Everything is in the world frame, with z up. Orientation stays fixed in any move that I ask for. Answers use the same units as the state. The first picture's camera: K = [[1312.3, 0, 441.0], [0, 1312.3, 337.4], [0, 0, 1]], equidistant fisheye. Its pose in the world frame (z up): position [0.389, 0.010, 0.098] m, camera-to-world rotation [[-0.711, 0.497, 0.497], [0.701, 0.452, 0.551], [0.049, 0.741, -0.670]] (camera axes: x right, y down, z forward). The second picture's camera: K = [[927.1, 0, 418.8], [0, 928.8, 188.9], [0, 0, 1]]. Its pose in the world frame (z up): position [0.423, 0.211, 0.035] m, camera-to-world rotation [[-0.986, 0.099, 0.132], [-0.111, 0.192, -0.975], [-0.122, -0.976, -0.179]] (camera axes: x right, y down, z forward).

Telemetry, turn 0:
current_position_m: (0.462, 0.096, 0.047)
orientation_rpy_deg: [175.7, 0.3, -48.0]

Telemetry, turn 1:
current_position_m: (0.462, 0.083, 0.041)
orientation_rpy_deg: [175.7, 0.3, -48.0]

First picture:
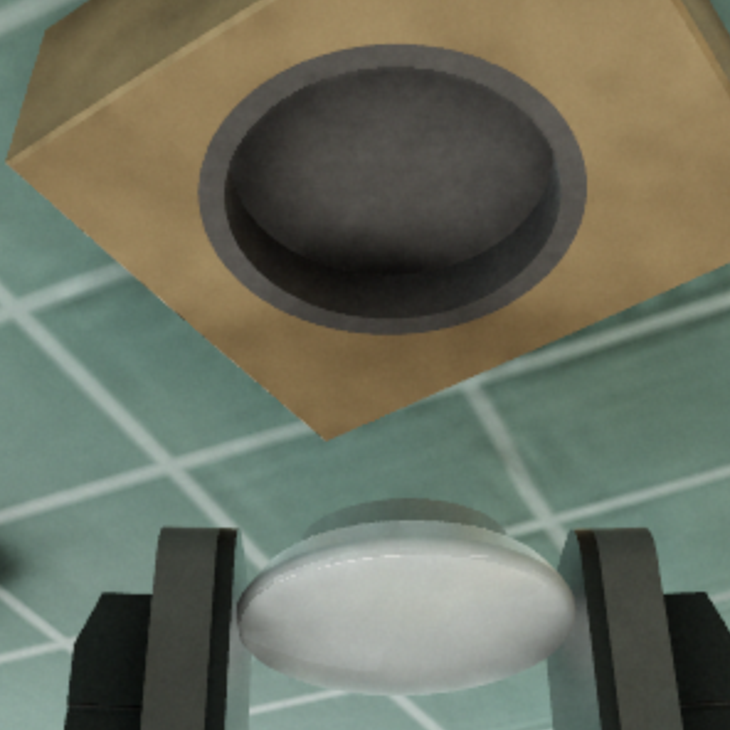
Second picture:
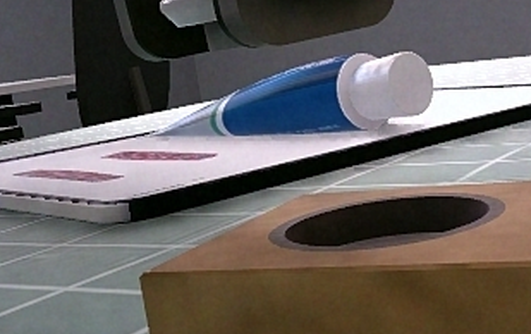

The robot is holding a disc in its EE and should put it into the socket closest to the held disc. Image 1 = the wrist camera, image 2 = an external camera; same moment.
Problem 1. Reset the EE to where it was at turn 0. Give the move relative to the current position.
(0.000, 0.013, 0.006)

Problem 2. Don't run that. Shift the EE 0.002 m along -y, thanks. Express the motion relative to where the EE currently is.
(0.000, -0.002, 0.000)
